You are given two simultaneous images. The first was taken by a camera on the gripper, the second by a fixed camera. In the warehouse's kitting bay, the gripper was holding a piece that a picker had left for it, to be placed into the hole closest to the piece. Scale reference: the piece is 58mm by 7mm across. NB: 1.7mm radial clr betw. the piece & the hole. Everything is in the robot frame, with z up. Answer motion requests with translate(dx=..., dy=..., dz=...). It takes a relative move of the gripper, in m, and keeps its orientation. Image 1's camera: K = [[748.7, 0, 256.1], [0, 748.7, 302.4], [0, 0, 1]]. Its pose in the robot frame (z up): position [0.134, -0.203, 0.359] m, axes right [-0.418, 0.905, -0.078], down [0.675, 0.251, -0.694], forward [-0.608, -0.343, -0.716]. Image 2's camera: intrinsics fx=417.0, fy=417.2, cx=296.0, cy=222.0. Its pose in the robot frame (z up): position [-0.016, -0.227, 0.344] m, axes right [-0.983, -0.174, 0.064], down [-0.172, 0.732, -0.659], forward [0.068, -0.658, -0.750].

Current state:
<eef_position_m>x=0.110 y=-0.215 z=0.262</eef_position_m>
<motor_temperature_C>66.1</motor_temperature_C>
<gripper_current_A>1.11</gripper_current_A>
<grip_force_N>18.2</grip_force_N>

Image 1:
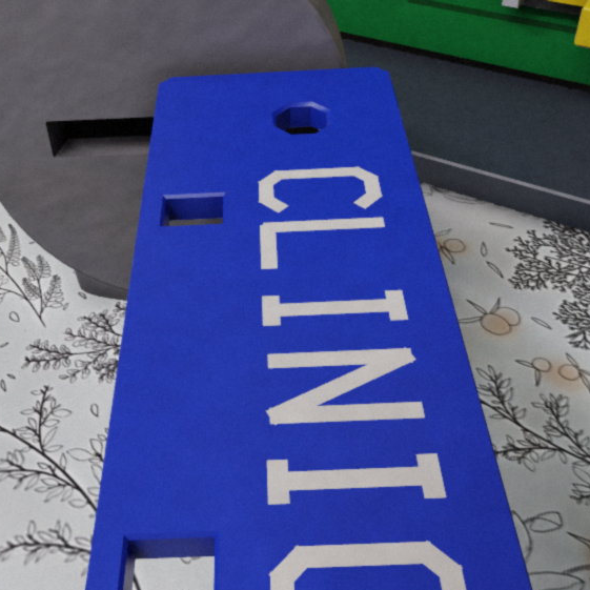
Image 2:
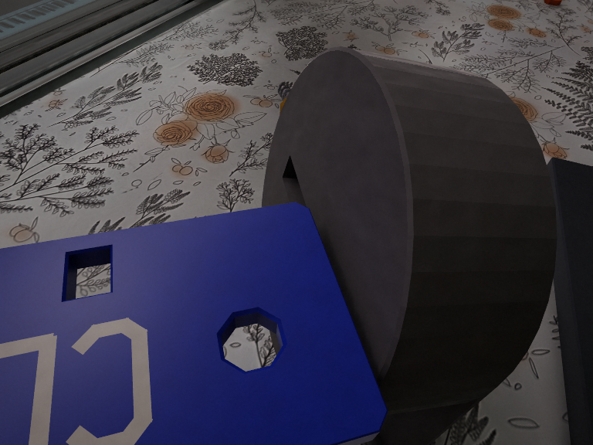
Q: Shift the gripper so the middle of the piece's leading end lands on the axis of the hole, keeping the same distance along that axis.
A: translate(dx=0.015, dy=-0.029, dz=-0.013)

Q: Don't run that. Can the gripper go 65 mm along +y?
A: translate(dx=0.000, dy=0.065, dz=0.000)

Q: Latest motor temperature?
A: 66.1 C
